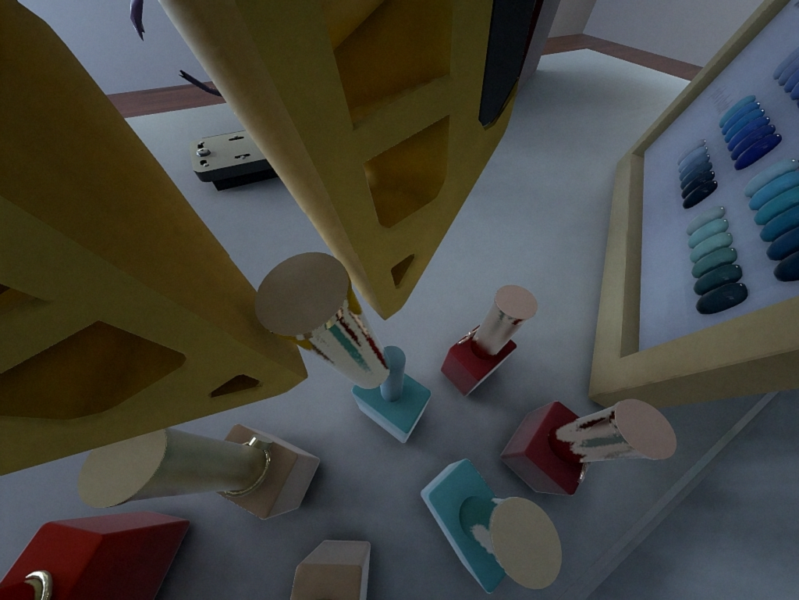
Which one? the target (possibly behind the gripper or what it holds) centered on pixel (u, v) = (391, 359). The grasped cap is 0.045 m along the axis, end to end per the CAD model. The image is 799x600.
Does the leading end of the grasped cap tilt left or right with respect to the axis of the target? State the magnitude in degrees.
Right, 10 degrees
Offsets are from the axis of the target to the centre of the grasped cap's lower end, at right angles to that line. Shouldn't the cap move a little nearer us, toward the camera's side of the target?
No
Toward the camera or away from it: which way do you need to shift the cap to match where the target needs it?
Away
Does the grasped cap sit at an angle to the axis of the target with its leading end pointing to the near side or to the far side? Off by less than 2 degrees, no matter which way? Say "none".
Far side
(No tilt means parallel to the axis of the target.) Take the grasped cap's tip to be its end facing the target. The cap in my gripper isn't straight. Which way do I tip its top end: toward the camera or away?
Away from the camera.
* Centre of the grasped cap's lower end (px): (370,367)
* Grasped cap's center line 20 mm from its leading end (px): (350,345)
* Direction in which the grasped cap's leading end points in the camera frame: [0.13, 0.49, 0.86]
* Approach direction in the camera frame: [-0.02, 0.56, 0.83]
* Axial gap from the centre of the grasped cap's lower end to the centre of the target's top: 0.0031 m
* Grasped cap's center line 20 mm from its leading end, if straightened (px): (364,338)
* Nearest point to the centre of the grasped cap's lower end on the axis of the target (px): (391,355)
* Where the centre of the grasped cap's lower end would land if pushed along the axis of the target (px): (370,370)
